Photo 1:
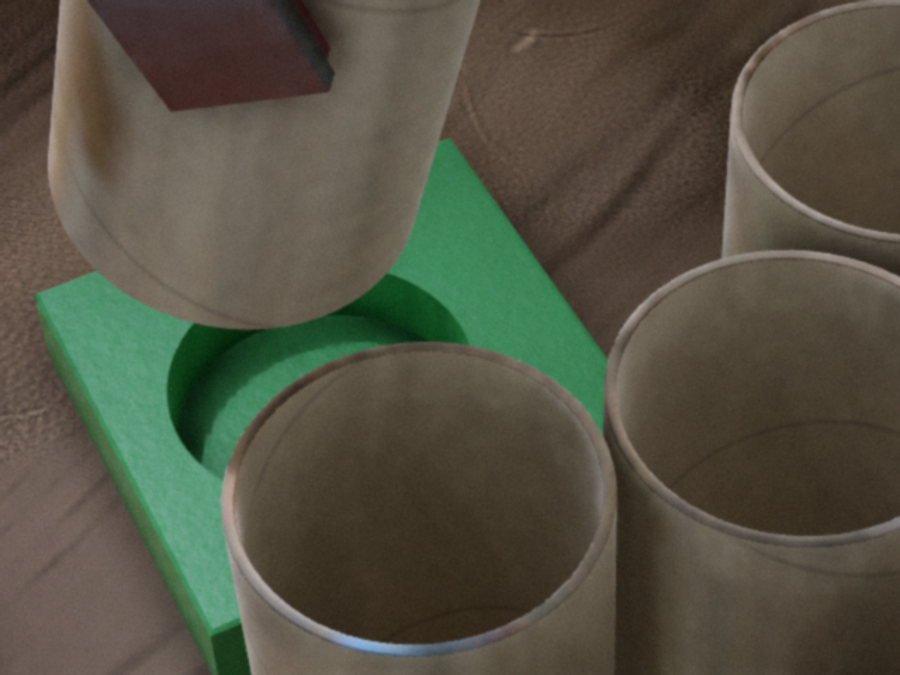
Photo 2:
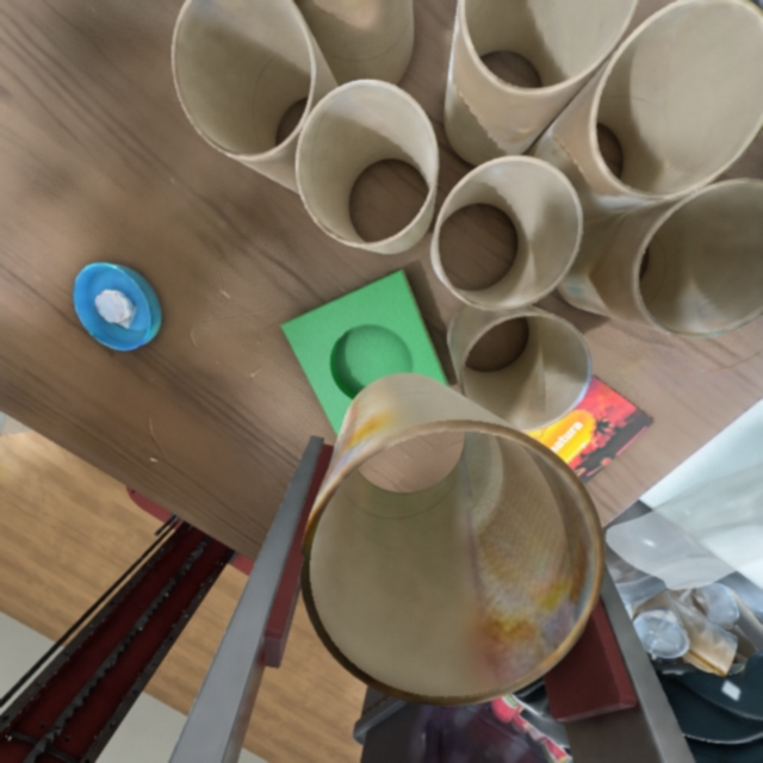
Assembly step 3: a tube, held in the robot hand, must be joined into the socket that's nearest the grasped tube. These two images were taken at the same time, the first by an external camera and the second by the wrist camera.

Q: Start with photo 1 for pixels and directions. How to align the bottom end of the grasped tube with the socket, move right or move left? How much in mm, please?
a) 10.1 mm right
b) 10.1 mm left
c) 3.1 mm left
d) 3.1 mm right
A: a
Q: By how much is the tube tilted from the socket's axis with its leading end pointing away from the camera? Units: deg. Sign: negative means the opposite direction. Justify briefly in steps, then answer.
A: If it were straight, the tube would be seen about 45° from end-on
It's seen about 36° from end-on
Its tail end leans 45 - 36 = 9° closer to the camera, so its leading end points farther from the camera
Answer: 9
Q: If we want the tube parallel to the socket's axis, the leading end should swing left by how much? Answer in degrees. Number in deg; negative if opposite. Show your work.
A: Leading end at (235, 172)
10 mm back along its center line: (242, 136)
If it were straight, that would be at (229, 128)
The difference has a component of 12.2 px right
At about 6.2 px/mm, that's 12.2 / 6.2 = 2.0 mm
Its tail end leans asin(2.0 / 10) = 12° that way, so its leading end points left
Answer: -12
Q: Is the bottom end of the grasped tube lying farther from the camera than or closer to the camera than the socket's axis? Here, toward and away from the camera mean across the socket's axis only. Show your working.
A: Photo 1: leading end at (235, 172), socket at (320, 378)
Photo 2: leading end at (405, 436), socket at (370, 366)
Let g be the gap along the axis, d the offset away from photo 1's camera, and s the offset to the right in photo 1
s ≈ -10.1 mm
In photo 1 it looks 35.5 mm out along the axis: 0.64 g + 0.76 d + 0.01 s = 35.5
In photo 2 it looks 31.0 mm across the axis (right is positive): -0.83 d - 0.56 s = 31.0
Solving: g = 91.9 mm, d = -30.5 mm
Answer: Closer
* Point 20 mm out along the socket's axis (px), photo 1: (312, 313)
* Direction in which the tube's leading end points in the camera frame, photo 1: [-0.18, 0.53, 0.83]
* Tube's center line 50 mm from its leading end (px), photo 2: (420, 478)
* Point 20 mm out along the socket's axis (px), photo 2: (366, 374)
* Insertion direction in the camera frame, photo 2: [0.13, -0.32, 0.94]
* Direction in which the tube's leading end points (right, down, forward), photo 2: [-0.03, -0.12, 0.99]
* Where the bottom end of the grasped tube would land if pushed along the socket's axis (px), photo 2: (413, 376)
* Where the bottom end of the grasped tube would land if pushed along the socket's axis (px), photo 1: (286, 506)
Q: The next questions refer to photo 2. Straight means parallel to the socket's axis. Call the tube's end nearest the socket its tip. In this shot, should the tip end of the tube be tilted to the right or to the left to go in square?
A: It should be tilted to the right.
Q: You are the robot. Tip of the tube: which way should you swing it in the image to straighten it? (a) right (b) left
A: a
